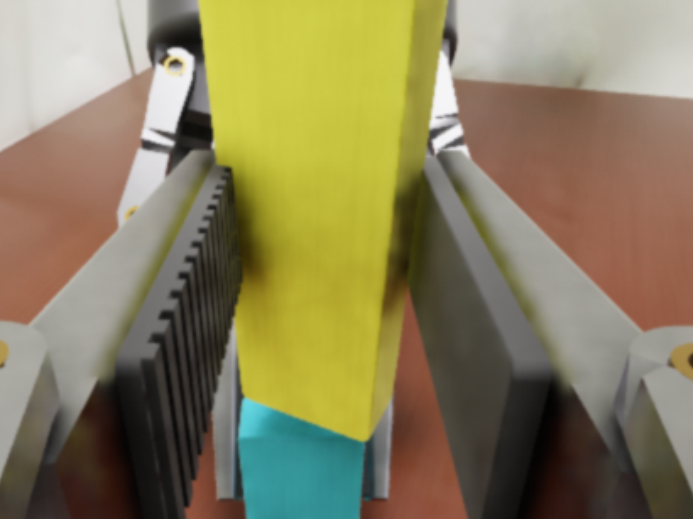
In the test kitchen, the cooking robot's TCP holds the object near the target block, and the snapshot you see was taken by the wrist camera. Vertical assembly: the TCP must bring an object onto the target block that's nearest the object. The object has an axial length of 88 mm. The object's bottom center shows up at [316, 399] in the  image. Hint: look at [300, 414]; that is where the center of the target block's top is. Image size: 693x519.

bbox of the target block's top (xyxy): [237, 392, 364, 437]
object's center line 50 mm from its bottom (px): [319, 175]
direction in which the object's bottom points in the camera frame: [0.01, 0.67, 0.74]
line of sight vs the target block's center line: 47°
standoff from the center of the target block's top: 12 mm
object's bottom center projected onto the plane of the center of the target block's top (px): [316, 439]
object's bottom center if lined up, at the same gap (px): [299, 375]
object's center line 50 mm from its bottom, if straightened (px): [316, 161]
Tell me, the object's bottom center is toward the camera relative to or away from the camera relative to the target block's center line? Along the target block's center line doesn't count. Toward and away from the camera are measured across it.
toward
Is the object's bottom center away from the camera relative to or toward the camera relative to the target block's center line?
toward
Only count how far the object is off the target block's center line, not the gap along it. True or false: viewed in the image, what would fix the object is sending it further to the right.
False
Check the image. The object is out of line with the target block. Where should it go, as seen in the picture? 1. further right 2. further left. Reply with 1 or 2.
2
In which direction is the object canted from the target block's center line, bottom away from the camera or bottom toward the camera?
away
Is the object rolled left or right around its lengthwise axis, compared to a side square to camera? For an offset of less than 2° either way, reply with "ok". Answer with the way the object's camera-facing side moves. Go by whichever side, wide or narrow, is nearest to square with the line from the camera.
left
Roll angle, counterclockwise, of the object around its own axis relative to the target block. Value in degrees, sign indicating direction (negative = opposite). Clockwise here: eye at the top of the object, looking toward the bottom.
-27
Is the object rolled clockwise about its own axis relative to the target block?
yes
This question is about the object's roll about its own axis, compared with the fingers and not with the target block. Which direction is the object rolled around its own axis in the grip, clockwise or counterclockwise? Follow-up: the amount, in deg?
clockwise, 25°
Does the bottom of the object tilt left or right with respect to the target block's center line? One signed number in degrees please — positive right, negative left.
0
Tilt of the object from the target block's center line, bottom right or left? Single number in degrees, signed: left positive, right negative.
0
